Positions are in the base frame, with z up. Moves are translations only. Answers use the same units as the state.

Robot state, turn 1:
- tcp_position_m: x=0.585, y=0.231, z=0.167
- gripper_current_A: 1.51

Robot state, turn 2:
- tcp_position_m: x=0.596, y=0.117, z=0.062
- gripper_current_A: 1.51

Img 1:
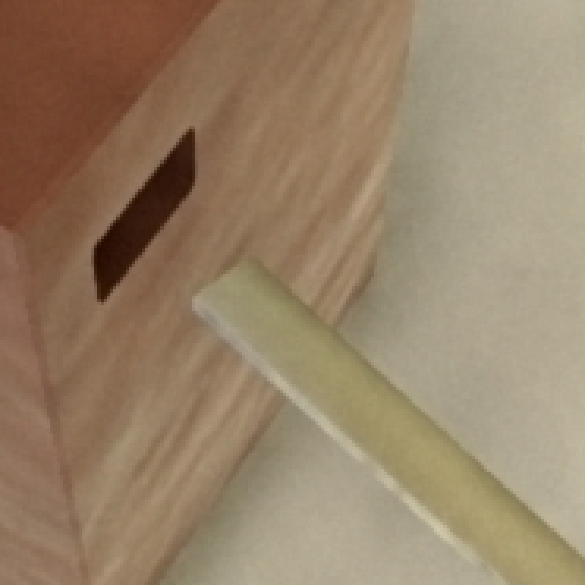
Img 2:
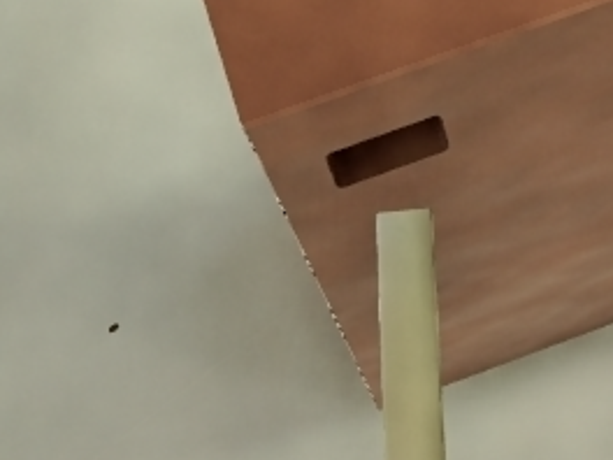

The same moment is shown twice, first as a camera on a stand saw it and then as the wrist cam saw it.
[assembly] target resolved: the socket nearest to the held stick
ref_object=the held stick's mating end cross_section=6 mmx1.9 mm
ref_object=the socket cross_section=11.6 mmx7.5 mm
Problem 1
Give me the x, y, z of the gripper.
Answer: x=0.596, y=0.117, z=0.062

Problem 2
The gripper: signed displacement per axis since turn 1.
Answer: x=0.011, y=-0.114, z=-0.105
